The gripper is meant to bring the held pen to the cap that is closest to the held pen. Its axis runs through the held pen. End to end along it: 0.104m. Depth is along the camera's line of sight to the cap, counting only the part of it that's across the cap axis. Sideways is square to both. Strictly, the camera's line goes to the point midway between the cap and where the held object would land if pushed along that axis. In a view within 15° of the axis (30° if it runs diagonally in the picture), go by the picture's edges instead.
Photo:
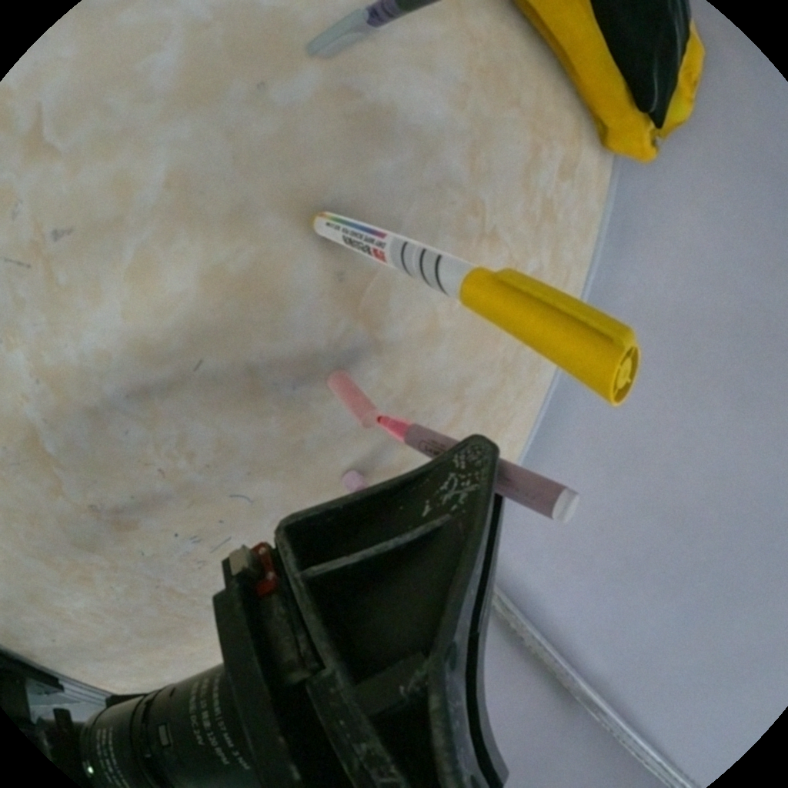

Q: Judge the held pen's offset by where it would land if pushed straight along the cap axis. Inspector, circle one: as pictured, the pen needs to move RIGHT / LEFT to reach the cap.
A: Left
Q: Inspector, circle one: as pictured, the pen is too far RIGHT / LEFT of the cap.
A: Right
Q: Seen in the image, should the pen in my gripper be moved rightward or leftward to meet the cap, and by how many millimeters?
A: Leftward, 3 mm
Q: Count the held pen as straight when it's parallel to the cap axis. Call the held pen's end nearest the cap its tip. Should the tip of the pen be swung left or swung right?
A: It should be swung right.
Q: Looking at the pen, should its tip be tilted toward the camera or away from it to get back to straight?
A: toward
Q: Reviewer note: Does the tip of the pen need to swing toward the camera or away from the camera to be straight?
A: The tip needs to swing 11.1° toward the camera.
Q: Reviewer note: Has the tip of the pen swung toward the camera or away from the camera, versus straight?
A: The tip has swung 11.1° away from the camera.
